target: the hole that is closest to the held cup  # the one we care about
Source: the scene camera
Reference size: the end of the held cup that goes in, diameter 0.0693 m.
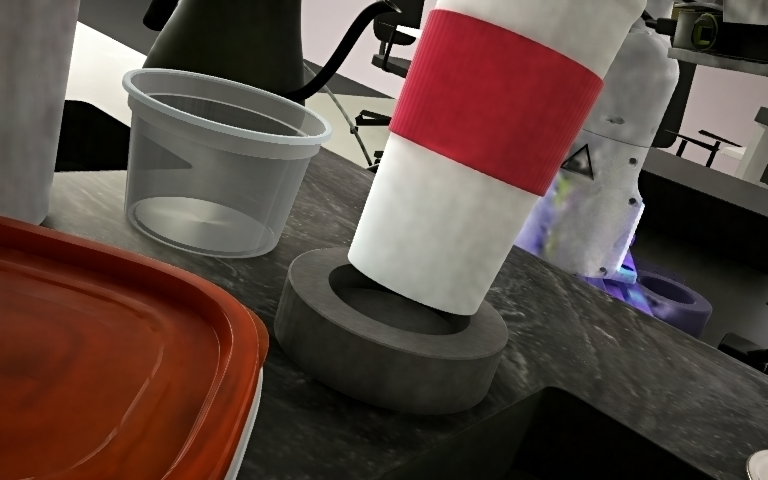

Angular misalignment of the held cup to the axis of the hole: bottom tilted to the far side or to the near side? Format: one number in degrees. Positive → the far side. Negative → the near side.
-10
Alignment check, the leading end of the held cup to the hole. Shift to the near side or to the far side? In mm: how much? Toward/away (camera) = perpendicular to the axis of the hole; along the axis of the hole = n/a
2 mm to the near side
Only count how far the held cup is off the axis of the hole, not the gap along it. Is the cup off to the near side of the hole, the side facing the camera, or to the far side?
far
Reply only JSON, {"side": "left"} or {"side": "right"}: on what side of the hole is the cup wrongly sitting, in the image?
{"side": "right"}
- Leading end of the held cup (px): x=411, y=283
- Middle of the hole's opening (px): x=399, y=296
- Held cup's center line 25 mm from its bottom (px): x=432, y=236
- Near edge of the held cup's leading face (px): x=408, y=298
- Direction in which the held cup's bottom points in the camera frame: [-0.39, 0.91, 0.16]
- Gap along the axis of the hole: 8 mm
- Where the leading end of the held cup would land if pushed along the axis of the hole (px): x=406, y=297
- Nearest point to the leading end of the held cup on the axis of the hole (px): x=404, y=283
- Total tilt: 11 degrees
